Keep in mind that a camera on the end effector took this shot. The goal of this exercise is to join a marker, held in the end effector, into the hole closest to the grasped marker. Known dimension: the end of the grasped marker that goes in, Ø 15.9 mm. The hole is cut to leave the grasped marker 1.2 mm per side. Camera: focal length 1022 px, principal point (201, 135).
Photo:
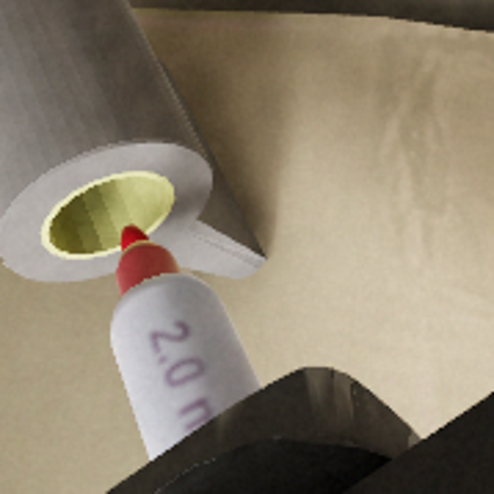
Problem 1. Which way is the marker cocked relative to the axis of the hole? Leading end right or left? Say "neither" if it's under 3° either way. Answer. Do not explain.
neither
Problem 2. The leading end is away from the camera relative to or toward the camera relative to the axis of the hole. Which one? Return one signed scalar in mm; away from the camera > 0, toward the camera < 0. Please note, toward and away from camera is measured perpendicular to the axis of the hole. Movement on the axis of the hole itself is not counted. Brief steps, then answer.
Leading end at (128, 228), hole at (109, 216)
Gap along the axis ≈ 0.3 mm
Pushed straight in, it lands at (128, 227)
Its miss has a component of 16.8 px away from the camera
Scale that way ≈ 3.46 px/mm
Offset = 16.8 / 3.46 = 4.9 mm
So: +4.9
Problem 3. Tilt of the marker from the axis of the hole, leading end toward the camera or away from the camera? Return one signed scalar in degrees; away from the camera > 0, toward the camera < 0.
+15
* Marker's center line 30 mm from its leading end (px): (191, 382)
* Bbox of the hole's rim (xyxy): [48, 176, 167, 254]
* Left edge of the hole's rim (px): (50, 242)
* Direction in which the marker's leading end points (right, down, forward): [-0.32, -0.59, 0.74]
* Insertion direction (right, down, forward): [-0.38, -0.75, 0.55]
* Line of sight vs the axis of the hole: 59°
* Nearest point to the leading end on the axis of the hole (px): (109, 218)
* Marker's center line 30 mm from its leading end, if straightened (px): (205, 407)
